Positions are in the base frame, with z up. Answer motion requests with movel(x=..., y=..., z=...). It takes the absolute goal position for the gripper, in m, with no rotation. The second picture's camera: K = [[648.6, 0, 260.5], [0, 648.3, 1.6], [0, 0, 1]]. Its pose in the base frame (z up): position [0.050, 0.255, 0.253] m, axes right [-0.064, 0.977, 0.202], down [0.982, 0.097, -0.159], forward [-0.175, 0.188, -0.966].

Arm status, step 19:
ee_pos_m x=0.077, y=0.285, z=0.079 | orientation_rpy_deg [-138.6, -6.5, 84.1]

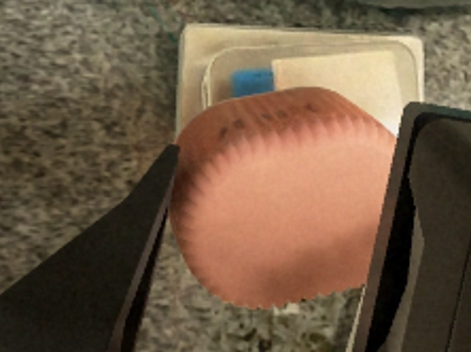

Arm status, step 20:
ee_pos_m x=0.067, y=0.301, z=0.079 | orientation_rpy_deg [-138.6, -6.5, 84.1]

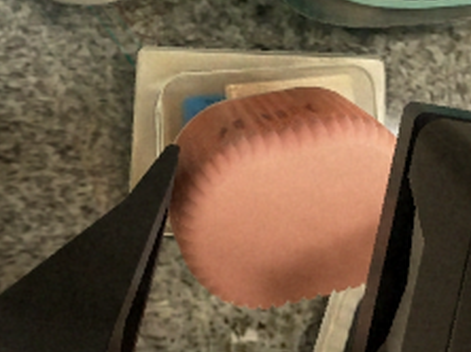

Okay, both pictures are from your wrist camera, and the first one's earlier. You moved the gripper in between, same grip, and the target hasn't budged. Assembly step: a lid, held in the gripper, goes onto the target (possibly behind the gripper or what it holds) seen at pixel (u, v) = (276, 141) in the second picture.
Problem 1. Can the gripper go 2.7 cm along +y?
movel(x=0.067, y=0.328, z=0.079)
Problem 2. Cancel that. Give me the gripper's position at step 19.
x=0.077, y=0.285, z=0.079
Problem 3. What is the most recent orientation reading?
[-138.6, -6.5, 84.1]
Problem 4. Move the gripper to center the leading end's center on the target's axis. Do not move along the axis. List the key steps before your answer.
Now at x=0.067, y=0.301, z=0.079
Move by x=-0.008, y=0.006, z=0.000
x: 0.067 - 0.008 = 0.059
y: 0.301 + 0.006 = 0.307
z: 0.079 + 0.000 = 0.079
Answer: movel(x=0.059, y=0.307, z=0.079)
